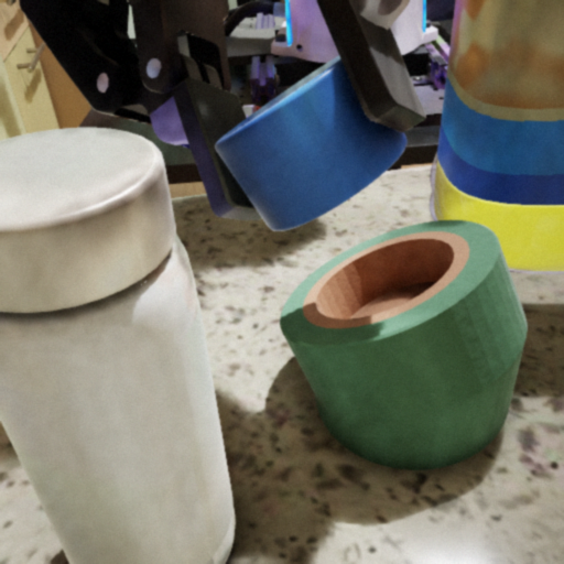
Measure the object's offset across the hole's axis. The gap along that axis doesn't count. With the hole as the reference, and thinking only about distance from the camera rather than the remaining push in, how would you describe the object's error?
Closer to the camera than the target
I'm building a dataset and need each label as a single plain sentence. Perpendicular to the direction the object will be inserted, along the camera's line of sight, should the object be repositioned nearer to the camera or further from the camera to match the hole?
It should be repositioned further from the camera.
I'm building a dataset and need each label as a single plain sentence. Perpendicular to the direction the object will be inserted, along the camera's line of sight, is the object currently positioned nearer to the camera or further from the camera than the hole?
It is positioned nearer to the camera.
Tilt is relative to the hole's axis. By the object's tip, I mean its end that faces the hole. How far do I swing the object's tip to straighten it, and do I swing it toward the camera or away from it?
2°, away from the camera
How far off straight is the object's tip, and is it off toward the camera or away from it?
2°, toward the camera
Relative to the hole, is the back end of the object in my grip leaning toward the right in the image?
No
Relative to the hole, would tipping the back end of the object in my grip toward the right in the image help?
Yes
